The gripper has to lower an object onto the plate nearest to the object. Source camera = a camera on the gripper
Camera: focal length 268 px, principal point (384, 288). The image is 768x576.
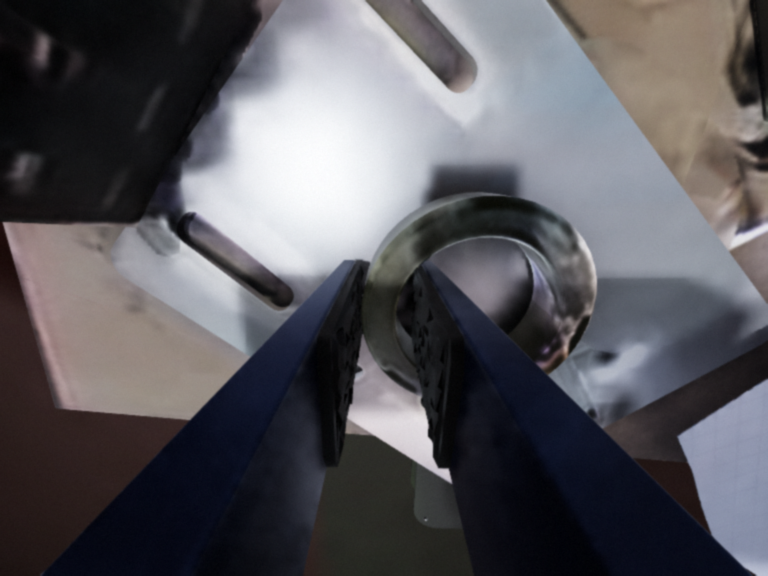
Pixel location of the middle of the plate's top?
(448, 288)

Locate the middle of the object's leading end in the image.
(463, 297)

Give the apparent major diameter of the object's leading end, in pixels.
206 px

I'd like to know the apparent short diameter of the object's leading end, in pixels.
177 px

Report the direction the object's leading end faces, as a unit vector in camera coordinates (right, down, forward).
[0.00, -0.39, 0.92]

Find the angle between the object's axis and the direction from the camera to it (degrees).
30°

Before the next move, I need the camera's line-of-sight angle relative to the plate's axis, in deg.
22°

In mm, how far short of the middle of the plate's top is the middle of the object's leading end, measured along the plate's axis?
5 mm

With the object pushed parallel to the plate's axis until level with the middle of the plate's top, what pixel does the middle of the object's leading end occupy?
(458, 292)

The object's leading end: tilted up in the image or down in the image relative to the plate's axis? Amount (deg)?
Up, 6°

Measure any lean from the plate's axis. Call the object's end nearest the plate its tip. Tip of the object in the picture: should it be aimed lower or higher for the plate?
lower

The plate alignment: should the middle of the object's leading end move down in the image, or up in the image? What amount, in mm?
Up, 2 mm

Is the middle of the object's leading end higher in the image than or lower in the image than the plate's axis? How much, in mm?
Lower, 2 mm

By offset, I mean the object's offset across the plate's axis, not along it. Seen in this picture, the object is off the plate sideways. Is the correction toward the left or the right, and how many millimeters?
Toward the left, 4 mm

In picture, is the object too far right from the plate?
Yes
